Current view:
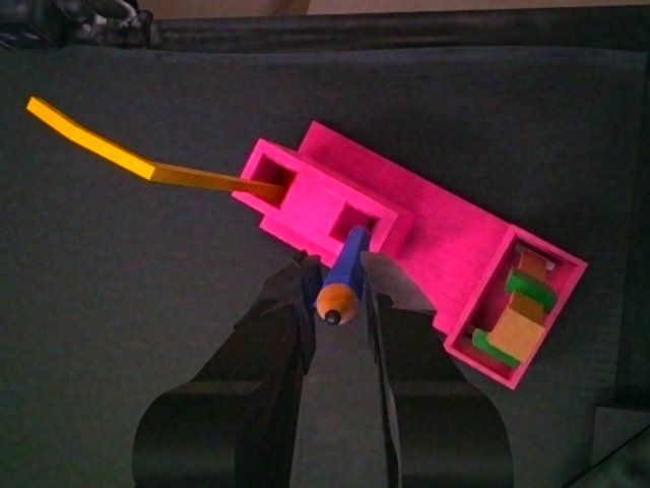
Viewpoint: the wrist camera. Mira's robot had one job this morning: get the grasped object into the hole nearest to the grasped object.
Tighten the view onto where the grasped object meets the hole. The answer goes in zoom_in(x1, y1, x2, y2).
zoom_in(300, 180, 420, 300)
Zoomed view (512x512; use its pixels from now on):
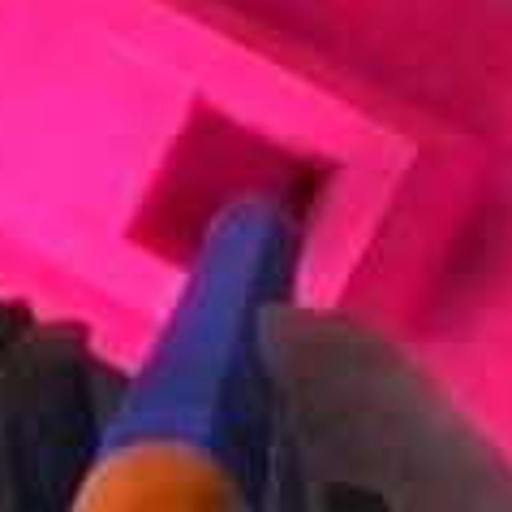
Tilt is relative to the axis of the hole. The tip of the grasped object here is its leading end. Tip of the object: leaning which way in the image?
Left
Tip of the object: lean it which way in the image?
Right
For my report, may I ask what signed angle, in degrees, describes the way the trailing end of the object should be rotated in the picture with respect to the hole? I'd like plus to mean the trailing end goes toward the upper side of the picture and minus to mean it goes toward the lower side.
+4.4°
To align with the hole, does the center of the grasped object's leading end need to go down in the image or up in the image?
up
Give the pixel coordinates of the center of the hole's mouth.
[231, 201]
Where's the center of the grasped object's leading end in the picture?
[255, 236]
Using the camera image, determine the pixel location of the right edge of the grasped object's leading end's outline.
[300, 235]
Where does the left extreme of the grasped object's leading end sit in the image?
[211, 236]
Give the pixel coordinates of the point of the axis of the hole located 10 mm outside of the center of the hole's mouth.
[213, 201]
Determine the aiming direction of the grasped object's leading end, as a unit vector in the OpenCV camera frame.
[0.08, -0.10, 0.99]
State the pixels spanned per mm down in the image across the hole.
8.4
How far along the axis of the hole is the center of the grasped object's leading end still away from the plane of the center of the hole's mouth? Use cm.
Hard to tell from nearly end-on: about 0.00 to 1.00 cm. A look from the side would help.
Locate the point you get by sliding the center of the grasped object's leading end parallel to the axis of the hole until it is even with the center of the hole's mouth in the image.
[263, 235]
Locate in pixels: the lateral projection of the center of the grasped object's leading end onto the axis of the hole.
[222, 201]
